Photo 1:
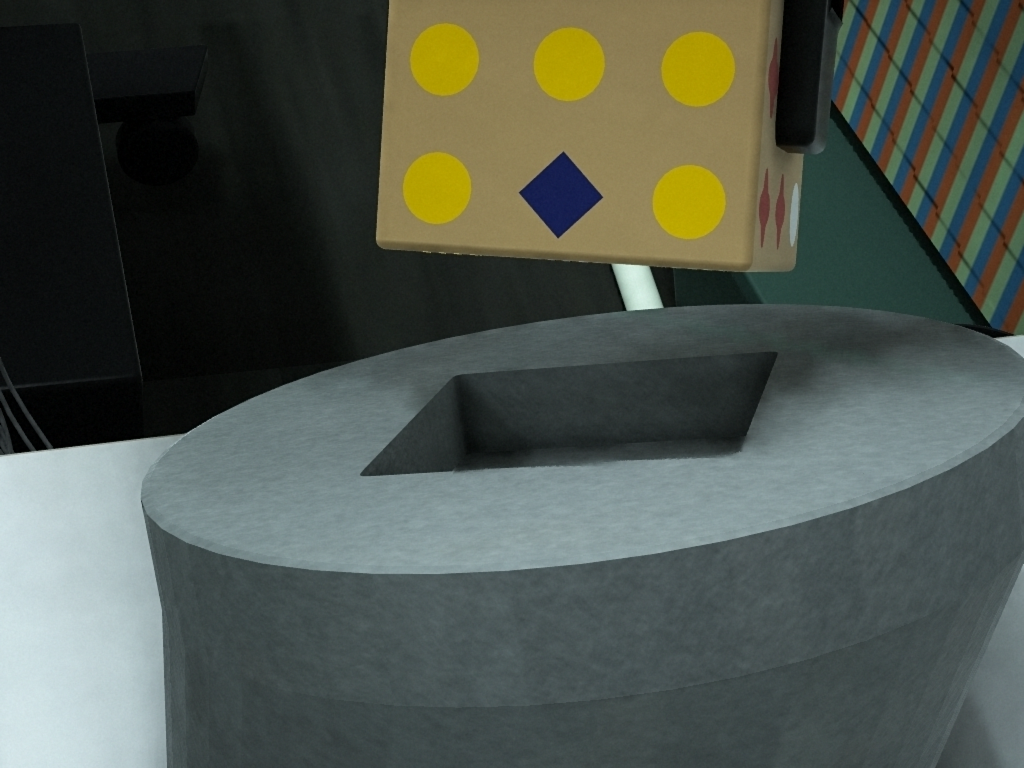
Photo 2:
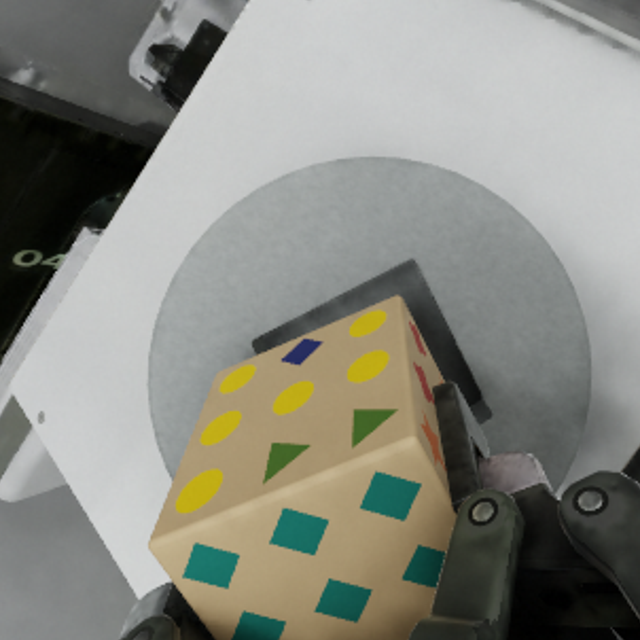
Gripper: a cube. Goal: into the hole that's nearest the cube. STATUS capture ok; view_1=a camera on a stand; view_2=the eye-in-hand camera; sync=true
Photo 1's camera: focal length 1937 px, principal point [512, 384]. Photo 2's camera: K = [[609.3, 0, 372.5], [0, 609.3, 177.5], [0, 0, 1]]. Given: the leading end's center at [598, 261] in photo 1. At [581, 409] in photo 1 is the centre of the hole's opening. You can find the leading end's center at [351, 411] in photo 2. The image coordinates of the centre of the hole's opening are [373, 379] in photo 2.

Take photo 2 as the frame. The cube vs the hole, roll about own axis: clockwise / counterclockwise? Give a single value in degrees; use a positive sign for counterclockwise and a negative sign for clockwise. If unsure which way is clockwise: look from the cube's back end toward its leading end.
-1
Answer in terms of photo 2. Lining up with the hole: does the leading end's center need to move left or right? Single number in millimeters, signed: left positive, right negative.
-7.6
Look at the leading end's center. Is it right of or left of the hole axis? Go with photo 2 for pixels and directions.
Left
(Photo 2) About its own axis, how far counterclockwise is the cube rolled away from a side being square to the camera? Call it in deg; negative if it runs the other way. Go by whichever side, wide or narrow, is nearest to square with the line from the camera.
28
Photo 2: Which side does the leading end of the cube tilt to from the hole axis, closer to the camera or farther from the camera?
Closer
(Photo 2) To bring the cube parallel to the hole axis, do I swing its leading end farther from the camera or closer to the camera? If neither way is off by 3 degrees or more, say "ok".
Farther
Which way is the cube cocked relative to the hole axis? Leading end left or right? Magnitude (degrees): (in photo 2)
Right, 3 degrees
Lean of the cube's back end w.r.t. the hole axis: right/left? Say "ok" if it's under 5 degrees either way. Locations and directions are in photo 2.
ok
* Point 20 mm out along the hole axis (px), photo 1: [566, 294]
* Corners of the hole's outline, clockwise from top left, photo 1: [454, 374], [779, 350], [739, 453], [356, 477]
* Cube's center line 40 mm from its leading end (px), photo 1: [614, 13]
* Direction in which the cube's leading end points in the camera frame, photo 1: [-0.06, 1.00, 0.08]
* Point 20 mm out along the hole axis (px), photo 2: [376, 403]
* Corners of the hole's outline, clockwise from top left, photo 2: [249, 341], [413, 257], [494, 416], [333, 501]
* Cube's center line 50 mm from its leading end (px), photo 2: [344, 565]
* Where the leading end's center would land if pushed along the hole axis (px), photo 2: [350, 380]
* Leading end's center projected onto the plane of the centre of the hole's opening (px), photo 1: [617, 413]
